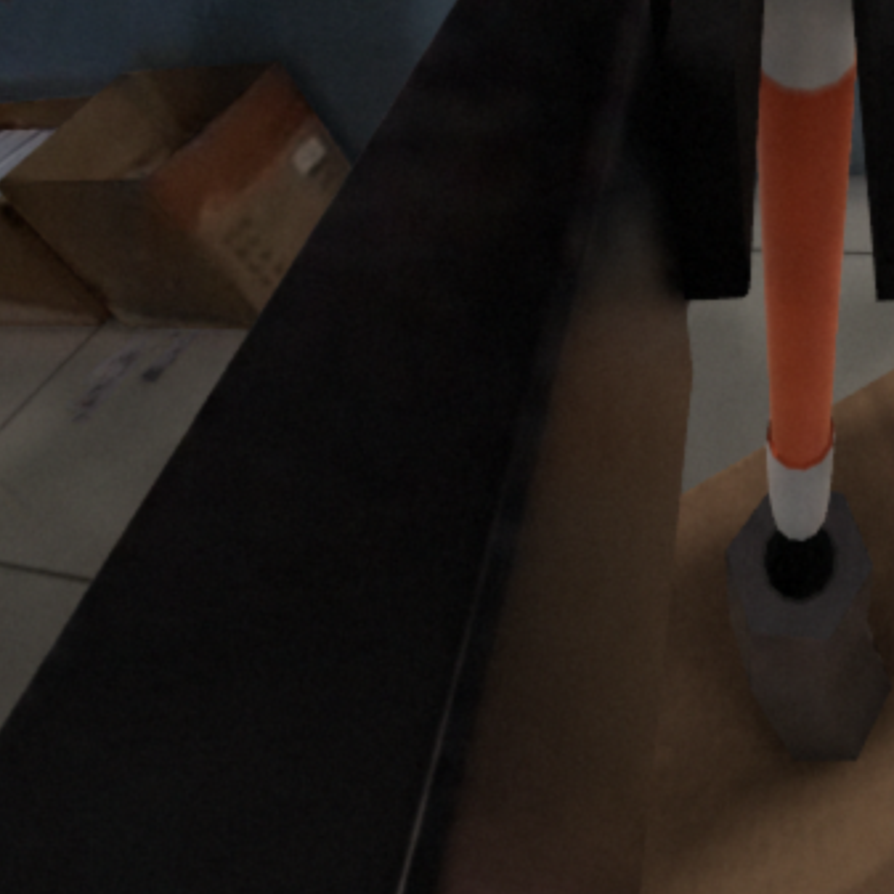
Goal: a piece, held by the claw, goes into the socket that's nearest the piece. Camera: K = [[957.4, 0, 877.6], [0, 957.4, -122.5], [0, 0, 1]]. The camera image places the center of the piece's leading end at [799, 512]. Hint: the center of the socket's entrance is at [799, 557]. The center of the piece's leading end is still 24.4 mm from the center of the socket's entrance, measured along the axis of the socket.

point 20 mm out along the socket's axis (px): [801, 507]
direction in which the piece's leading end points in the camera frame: [-0.06, 0.73, 0.68]
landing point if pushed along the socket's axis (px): [797, 573]
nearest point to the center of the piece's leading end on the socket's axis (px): [801, 495]
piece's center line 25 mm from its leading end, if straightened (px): [802, 437]

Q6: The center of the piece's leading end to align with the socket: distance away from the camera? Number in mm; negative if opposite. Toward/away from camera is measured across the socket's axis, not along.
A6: 2.5

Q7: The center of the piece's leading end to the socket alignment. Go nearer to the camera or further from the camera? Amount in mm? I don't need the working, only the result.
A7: 2.5 mm further

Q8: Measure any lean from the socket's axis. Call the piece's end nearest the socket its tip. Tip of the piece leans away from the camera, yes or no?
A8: Yes

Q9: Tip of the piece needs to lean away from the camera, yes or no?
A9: No

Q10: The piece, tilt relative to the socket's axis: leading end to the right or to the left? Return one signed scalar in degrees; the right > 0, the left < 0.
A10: 0.3
